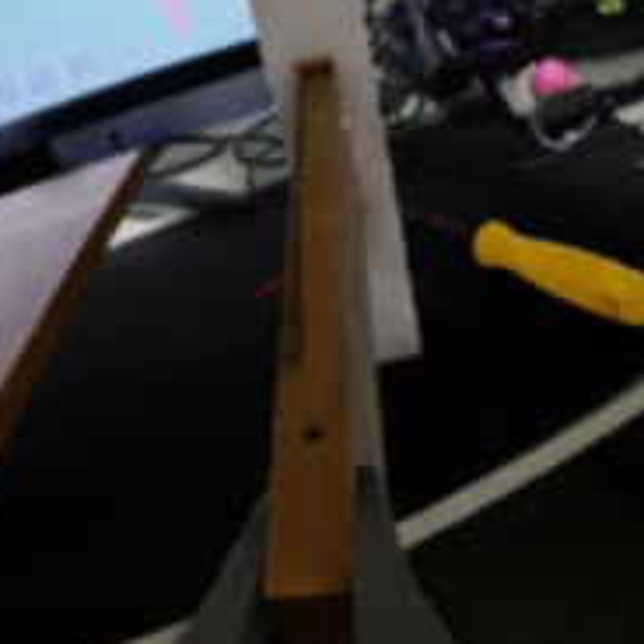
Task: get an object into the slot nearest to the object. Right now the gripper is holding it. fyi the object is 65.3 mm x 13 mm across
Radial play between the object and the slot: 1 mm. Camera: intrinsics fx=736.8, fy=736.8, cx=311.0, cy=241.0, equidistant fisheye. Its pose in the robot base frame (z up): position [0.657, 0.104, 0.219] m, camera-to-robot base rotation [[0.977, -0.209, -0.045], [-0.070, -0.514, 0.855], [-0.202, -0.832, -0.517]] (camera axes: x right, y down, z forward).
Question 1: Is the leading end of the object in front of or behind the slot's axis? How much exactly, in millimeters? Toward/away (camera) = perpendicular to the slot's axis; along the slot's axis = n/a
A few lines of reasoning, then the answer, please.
Leading end at (332, 151), slot at (330, 143)
Gap along the axis ≈ 7.5 mm
Pushed straight in, it lands at (330, 143)
Its miss has a component of 0.2 px away from the viewer
Scale that way ≈ 2.28 px/mm
Offset = 0.2 / 2.28 = 0.1 mm
Final answer: 0.1 mm behind
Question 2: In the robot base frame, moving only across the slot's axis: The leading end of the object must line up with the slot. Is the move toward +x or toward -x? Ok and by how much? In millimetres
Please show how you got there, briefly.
Move to the right ≈ -0.1 mm, along [1.00, 0.00, 0.02]
Move away from the viewer ≈ -0.1 mm, along [0.02, 0.00, -1.00]
x: -0.1 × 1.0 + -0.1 × 0.02 = -0.1 mm
Final answer: 0.1 mm -x
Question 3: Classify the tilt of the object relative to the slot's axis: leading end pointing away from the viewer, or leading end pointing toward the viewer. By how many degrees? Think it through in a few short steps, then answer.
Leading end at (332, 151)
50 mm back along its center line: (334, 216)
If it were straight, that would be at (346, 212)
The difference has a component of 1.4 px away from the viewer
At about 2.62 px/mm, that's 1.4 / 2.62 = 0.5 mm
Its tail end leans asin(0.5 / 50) = 1° that way, so its leading end points toward the viewer
Final answer: 1 deg toward
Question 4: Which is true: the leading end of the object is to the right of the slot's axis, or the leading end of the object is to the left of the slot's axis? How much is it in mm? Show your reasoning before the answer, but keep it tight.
Leading end at (332, 151), slot at (330, 143)
Gap along the axis ≈ 7.5 mm
Pushed straight in, it lands at (330, 143)
Its miss has a component of 0.1 px to the right
Scale that way ≈ 2.5 px/mm
Offset = 0.1 / 2.5 = 0.0 mm
Final answer: 0.0 mm
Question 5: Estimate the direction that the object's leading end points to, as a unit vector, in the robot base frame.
[0.09, 1.00, 0.01]
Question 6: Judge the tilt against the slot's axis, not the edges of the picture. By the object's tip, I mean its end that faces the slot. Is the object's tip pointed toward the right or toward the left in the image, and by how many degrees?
Toward the right, 5°
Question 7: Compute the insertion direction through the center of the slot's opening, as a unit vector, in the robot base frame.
[0.00, 1.00, 0.00]
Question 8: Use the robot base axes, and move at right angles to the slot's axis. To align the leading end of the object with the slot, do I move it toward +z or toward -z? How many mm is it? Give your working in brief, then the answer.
Move to the right ≈ -0.1 mm, along [1.00, 0.00, 0.02]
Move away from the viewer ≈ -0.1 mm, along [0.02, 0.00, -1.00]
z: -0.1 × 0.02 + -0.1 × -1.0 = 0.1 mm
Final answer: 0.1 mm +z
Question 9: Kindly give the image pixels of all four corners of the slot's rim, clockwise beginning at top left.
(294, 69), (332, 61), (363, 211), (328, 218)
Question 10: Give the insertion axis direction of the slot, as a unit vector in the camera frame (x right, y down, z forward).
[-0.07, -0.51, 0.85]
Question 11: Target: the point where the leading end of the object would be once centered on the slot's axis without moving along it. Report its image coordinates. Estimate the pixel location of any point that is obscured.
(332, 151)
